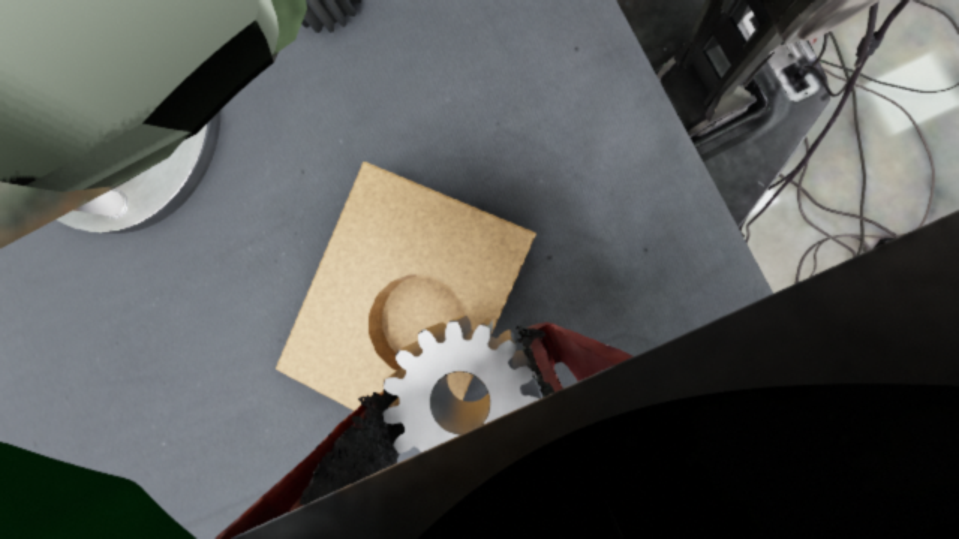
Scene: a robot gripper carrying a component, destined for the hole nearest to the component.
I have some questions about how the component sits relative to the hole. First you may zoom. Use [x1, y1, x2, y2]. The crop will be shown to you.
[270, 150, 650, 530]
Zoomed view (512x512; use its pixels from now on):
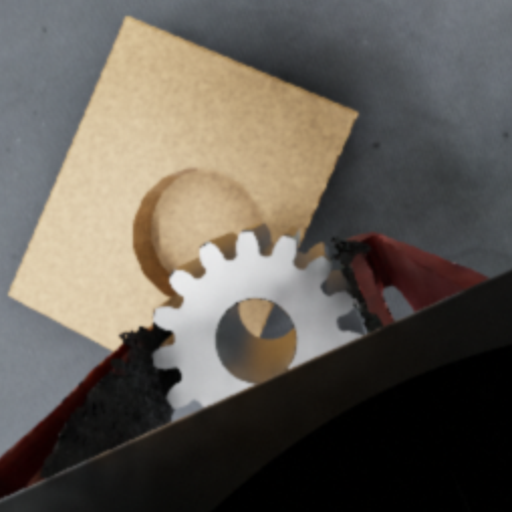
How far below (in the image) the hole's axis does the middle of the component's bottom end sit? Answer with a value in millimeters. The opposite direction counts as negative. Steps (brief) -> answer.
Leading end at (269,307), hole at (197,235)
Gap along the axis ≈ 32.1 mm
Pushed straight in, it lands at (283,276)
Its miss has a component of 38.2 px down in the image
Scale that way ≈ 3.03 px/mm
Offset = 38.2 / 3.03 = 12.6 mm
=> 12.6
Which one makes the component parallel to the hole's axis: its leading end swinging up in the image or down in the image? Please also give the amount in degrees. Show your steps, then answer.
Leading end at (269,307)
20 mm back along its center line: (259,332)
If it were straight, that would be at (255,338)
The difference has a component of 6.7 px up in the image
At about 4.92 px/mm, that's 6.7 / 4.92 = 1.4 mm
Its back end leans asin(1.4 / 20) = 4° that way, so its leading end points down in the image
=> Up, 4 degrees
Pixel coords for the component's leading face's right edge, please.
(354,309)
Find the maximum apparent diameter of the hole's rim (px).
136 px
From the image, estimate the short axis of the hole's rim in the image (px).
131 px
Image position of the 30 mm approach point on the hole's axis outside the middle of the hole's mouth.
(161,253)
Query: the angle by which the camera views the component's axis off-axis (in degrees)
15 degrees
